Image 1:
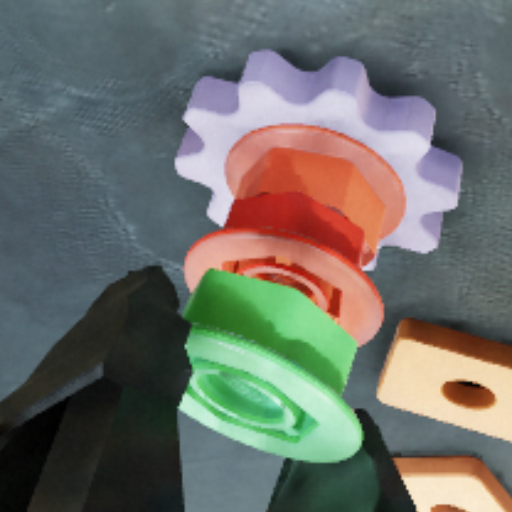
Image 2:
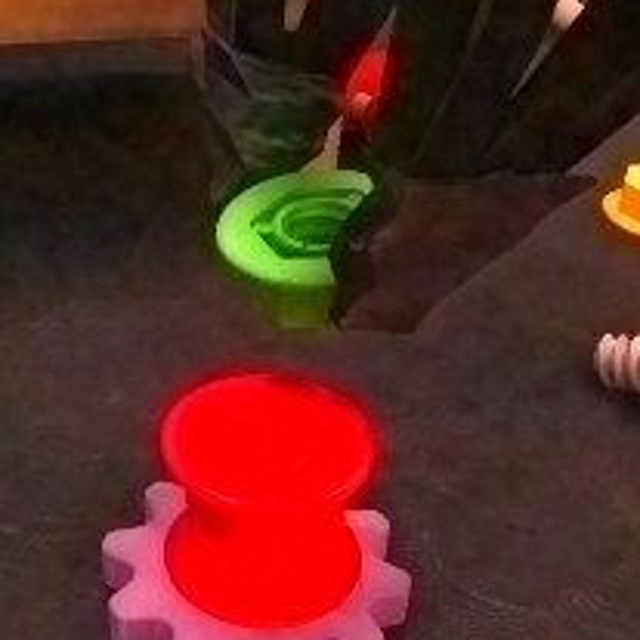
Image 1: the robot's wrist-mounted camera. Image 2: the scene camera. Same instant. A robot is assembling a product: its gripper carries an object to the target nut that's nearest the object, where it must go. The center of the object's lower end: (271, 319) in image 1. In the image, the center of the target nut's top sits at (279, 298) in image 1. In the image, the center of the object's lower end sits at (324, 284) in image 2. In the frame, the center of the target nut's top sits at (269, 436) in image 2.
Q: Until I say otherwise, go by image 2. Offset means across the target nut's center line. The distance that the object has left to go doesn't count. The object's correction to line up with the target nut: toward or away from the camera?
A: Toward

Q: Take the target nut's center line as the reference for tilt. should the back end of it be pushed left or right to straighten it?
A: right

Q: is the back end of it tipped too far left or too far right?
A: left

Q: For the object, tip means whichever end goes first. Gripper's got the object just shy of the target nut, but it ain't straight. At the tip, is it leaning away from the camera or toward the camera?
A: Away

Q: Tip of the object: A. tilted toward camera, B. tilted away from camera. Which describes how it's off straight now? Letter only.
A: B
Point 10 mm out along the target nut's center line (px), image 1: (265, 351)
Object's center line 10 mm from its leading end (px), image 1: (246, 383)
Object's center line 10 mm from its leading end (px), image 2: (322, 234)
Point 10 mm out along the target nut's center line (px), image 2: (272, 385)
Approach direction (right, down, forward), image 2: [-0.17, 0.82, 0.54]
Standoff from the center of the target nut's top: 16.8 mm
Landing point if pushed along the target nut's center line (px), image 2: (315, 366)
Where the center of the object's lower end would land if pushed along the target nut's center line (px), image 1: (296, 226)

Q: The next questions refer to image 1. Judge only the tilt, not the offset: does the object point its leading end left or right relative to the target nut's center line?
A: Right

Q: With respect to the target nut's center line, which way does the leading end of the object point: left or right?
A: Right
